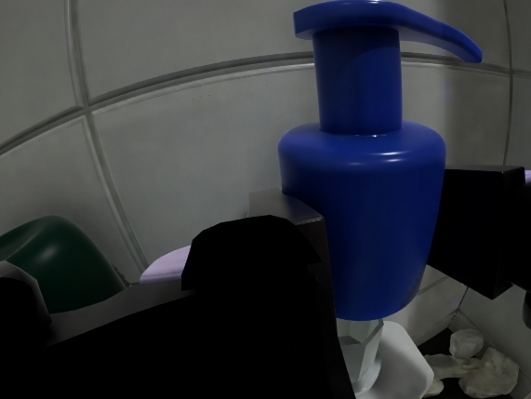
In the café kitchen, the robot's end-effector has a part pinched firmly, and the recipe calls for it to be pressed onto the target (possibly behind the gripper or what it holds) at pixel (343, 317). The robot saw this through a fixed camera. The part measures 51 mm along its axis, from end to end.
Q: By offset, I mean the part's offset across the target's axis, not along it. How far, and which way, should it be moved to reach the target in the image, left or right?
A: 2.9 mm left
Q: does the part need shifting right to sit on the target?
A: no
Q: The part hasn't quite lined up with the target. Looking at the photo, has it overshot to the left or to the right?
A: It has overshot to the right.
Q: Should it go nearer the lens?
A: No
